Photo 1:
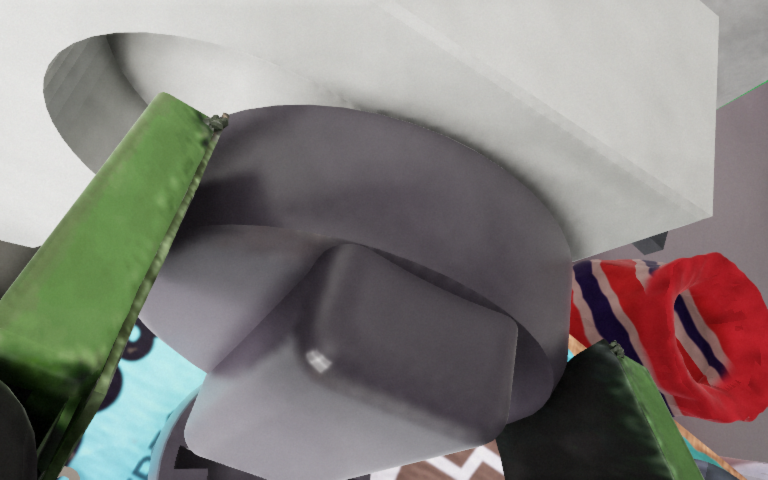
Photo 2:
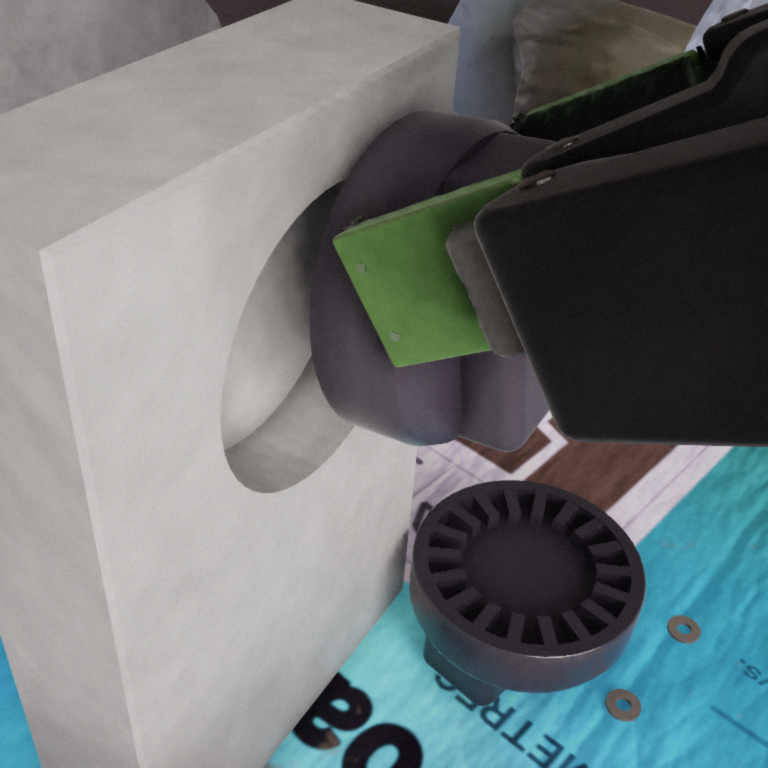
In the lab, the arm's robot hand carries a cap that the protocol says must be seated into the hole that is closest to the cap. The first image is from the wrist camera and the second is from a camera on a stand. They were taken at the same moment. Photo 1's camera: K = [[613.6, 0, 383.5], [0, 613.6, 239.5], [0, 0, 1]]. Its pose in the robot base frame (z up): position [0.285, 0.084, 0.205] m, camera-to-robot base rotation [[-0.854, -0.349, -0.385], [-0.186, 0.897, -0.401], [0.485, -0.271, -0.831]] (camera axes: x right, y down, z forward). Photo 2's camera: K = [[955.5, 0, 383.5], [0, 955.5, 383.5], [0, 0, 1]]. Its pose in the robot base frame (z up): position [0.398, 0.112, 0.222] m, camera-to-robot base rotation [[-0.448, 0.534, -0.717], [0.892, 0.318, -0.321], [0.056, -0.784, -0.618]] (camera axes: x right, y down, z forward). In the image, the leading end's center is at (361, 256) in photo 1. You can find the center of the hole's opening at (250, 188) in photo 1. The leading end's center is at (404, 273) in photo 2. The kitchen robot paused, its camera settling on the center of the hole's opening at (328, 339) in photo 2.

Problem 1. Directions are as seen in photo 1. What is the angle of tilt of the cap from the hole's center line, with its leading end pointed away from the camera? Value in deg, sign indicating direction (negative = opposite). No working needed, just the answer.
+8
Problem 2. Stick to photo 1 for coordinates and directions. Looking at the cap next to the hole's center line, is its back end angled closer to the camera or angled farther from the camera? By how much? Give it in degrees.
Closer, 8°
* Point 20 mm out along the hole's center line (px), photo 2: (419, 377)
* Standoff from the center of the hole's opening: 0.005 m
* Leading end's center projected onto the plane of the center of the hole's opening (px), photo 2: (381, 265)
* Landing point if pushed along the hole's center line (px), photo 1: (370, 225)
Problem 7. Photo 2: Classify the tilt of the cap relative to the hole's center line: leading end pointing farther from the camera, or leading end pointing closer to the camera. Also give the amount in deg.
Farther, 6°
